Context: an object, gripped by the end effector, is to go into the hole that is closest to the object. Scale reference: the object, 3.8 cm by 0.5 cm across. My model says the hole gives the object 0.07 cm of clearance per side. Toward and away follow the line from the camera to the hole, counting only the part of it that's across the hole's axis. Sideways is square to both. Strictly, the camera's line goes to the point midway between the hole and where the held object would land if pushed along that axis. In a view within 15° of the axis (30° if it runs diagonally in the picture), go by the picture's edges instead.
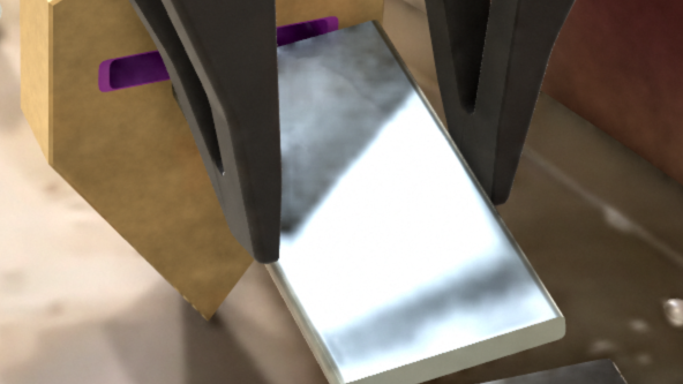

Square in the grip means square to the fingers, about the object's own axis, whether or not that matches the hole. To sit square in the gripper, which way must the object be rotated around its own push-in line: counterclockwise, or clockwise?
It must be rotated clockwise, by 5 degrees.
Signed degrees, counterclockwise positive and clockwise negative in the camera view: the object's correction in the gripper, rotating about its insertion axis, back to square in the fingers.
-5°
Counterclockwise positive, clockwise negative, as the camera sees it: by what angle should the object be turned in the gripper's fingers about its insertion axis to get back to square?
-5°
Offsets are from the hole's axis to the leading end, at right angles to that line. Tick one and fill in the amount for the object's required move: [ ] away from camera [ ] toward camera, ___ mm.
Toward camera, 7 mm
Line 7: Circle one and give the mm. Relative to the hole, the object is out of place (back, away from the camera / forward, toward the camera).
Back, away from the camera, 7 mm
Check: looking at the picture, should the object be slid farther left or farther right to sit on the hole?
Farther left
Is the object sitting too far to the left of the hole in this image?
No
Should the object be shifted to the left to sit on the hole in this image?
Yes
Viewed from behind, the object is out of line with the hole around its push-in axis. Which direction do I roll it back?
Clockwise
